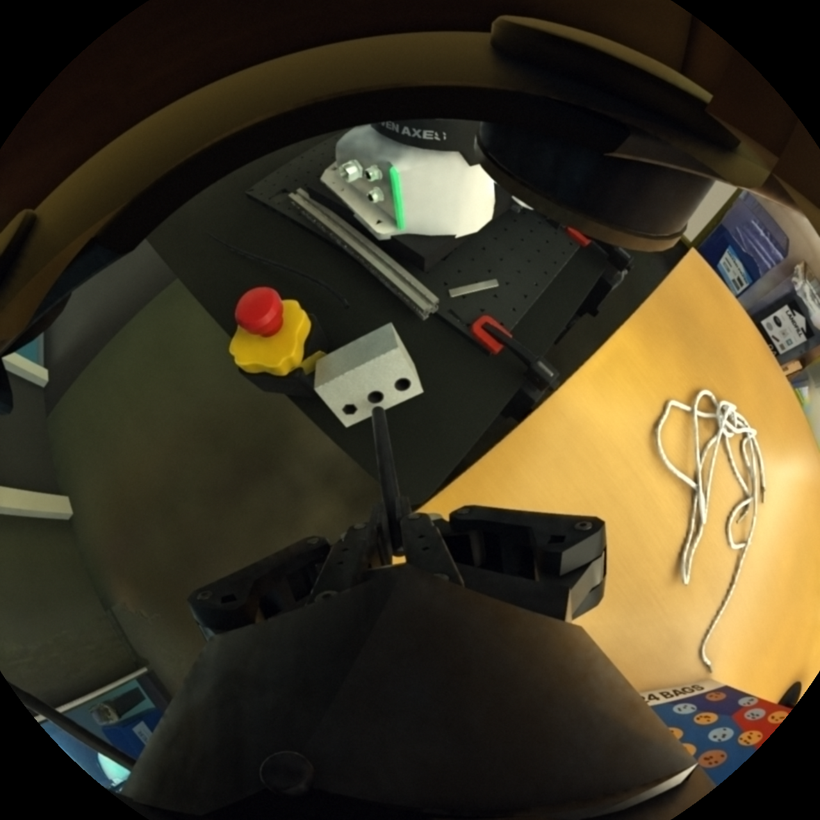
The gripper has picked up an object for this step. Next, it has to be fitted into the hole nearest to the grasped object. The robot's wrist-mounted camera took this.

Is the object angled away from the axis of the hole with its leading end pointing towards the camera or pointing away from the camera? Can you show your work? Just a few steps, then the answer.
Leading end at (377, 409)
50 mm back along its center line: (384, 454)
If it were straight, that would be at (386, 460)
The difference has a component of 6.0 px towards the camera
At about 1.0 px/mm, that's 6.0 / 1.0 = 6.0 mm
Its tail end leans asin(6.0 / 50) = 7° that way, so its leading end points away from the camera
=> Away
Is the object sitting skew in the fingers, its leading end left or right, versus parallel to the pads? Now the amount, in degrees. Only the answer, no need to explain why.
0 degrees
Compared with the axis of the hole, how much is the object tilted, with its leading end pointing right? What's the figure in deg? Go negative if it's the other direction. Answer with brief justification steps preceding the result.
Leading end at (377, 409)
50 mm back along its center line: (384, 454)
If it were straight, that would be at (386, 460)
The difference has a component of 0.8 px left
At about 1.56 px/mm, that's 0.8 / 1.56 = 0.5 mm
Its tail end leans asin(0.5 / 50) = 1° that way, so its leading end points right
=> 1
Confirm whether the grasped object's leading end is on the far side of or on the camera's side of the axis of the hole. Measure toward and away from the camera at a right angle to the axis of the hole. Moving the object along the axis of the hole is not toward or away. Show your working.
Leading end at (377, 409), hole at (375, 397)
Gap along the axis ≈ 10.7 mm
Pushed straight in, it lands at (376, 400)
Its miss has a component of 3.8 px away from the camera
Scale that way ≈ 0.99 px/mm
Offset = 3.8 / 0.99 = 3.8 mm
=> Far side
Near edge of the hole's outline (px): (374, 391)
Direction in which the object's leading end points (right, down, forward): [-0.16, -0.57, 0.81]
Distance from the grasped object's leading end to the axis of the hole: 3.8 mm
